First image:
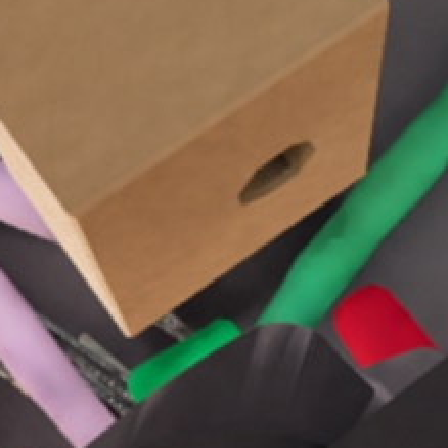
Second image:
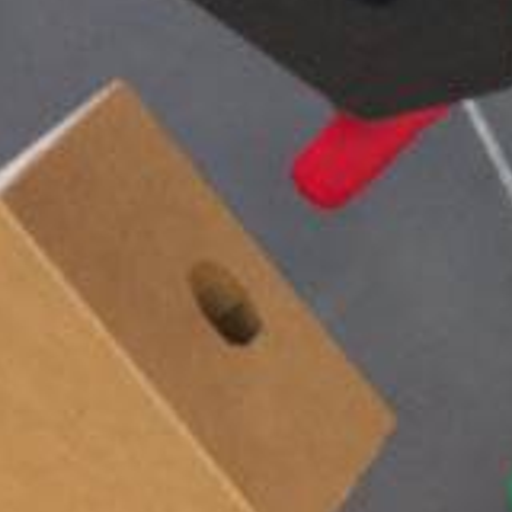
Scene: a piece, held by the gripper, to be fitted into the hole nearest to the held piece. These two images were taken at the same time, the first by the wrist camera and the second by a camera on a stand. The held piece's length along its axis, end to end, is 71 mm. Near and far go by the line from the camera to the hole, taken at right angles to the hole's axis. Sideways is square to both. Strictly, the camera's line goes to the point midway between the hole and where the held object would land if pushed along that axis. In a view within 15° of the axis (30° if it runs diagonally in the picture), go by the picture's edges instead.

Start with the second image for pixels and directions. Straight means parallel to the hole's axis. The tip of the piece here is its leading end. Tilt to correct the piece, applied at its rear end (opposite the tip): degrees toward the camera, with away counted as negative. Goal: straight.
-4°

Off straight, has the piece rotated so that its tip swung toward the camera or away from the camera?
Away from the camera

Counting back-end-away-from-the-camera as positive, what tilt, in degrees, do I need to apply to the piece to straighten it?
4 degrees

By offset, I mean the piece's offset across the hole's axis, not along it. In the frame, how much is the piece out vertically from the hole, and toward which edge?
4 mm, toward the top edge

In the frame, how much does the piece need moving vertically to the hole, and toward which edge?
4 mm, toward the bottom edge

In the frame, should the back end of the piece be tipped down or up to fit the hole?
down

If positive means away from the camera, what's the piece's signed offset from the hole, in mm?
-3 mm

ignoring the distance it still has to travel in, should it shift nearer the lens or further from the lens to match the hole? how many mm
further from the lens, 3 mm
